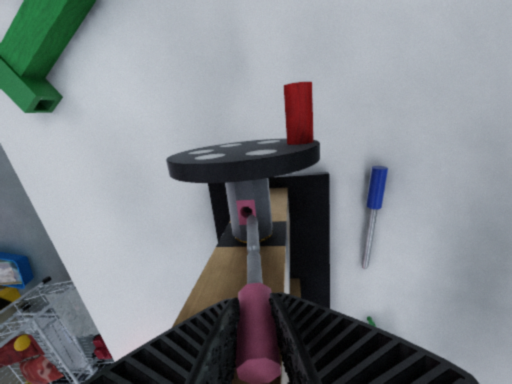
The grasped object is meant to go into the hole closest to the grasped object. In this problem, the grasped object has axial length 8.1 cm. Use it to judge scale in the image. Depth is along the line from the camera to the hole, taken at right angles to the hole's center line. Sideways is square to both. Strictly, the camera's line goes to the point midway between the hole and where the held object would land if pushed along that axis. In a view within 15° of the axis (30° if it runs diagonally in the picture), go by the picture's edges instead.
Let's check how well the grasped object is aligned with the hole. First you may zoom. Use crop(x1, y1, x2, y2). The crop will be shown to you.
crop(220, 170, 320, 270)
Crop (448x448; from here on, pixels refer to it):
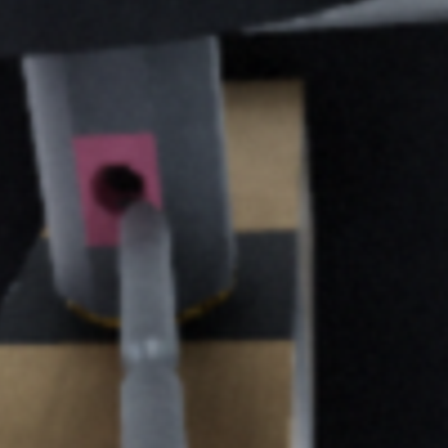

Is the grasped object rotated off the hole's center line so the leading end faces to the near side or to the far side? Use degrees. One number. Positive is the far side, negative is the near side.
-2.5

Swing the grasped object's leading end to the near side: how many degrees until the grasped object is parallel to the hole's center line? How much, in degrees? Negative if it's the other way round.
-2.5

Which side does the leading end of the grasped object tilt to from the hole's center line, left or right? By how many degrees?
11.6° left

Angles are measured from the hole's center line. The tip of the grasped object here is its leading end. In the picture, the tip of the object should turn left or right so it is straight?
right

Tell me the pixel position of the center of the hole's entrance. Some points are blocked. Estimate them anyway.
[119, 190]

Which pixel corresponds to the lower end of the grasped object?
[142, 209]

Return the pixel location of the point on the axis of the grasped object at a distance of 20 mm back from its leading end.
[147, 302]

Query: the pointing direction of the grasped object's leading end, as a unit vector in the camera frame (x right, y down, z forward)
[-0.04, -0.43, 0.90]

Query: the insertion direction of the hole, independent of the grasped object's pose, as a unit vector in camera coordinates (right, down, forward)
[0.14, -0.32, 0.94]

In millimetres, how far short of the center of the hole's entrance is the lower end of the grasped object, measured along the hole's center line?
4.7 mm

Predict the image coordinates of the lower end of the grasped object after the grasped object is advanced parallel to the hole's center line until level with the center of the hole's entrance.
[148, 195]
